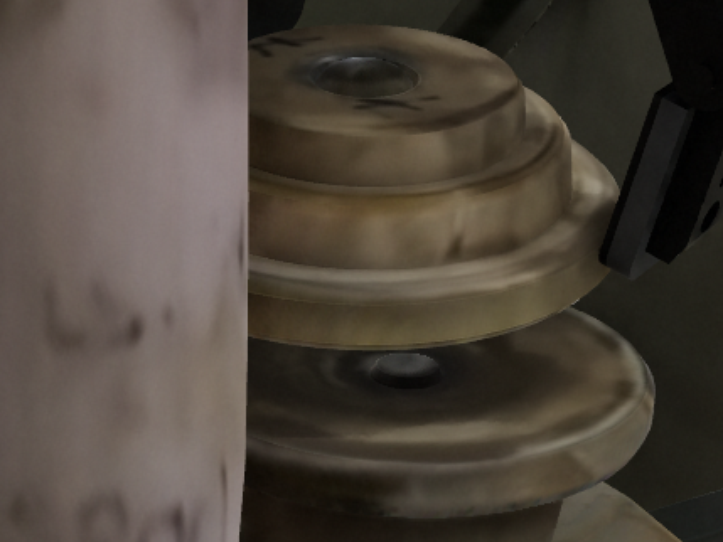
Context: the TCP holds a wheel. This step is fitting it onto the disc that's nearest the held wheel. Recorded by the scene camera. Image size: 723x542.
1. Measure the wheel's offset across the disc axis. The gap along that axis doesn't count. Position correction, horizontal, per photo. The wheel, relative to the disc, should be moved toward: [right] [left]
Right

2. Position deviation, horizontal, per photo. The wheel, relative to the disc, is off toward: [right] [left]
Left

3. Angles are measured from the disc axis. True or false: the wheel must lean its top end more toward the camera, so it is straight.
False

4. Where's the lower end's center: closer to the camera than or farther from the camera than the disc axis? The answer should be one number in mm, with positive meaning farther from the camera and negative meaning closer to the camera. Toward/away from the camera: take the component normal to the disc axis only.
7

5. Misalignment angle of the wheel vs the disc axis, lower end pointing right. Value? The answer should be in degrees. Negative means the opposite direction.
1
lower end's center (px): (365, 234)
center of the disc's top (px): (407, 359)
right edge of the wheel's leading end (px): (616, 241)
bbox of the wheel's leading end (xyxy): [111, 138, 615, 354]
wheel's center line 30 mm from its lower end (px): (367, 86)
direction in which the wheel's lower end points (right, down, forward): [-0.04, 0.88, 0.47]
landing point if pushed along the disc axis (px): (360, 343)
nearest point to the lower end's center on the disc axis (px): (413, 249)
